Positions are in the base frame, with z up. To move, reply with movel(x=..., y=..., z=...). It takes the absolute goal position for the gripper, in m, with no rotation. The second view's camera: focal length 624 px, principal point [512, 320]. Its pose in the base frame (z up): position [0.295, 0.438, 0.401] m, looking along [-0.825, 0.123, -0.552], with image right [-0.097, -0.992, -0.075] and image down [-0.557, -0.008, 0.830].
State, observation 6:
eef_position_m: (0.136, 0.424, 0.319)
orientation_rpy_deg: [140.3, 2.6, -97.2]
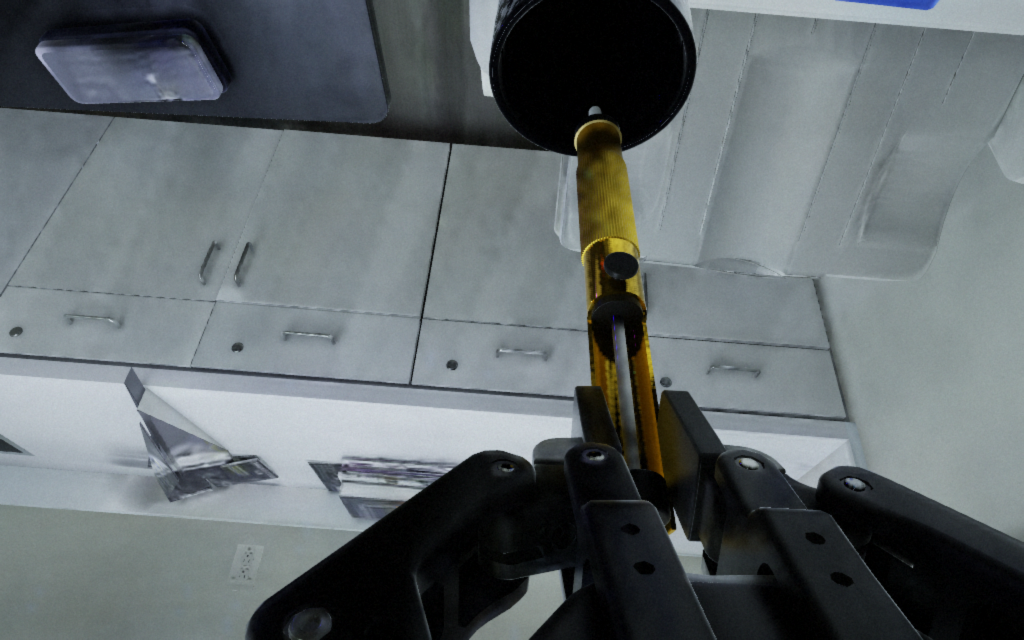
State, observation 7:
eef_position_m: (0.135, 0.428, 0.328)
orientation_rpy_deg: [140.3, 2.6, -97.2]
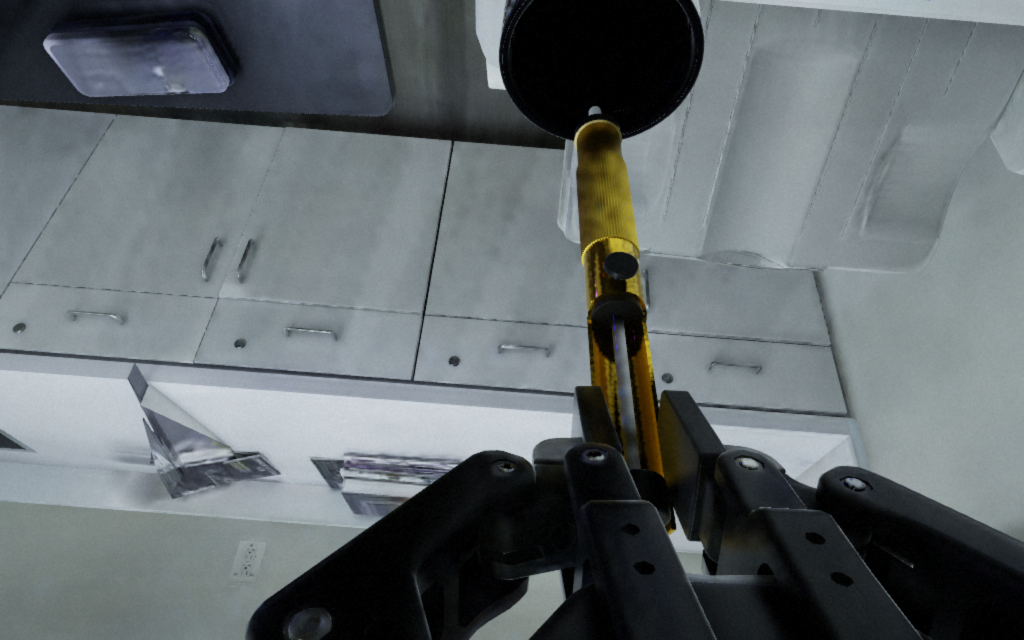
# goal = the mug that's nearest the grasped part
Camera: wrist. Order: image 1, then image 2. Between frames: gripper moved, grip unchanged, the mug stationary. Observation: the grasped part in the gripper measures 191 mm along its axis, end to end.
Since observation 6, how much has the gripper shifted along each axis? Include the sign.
(-0.001, 0.004, 0.009)
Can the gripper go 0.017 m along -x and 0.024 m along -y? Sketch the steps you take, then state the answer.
Now at (0.135, 0.428, 0.328)
Move by (-0.017, -0.024, 0.000)
x: 0.135 - 0.017 = 0.118
y: 0.428 - 0.024 = 0.404
z: 0.328 + 0.000 = 0.328
So: movel(x=0.118, y=0.404, z=0.328)
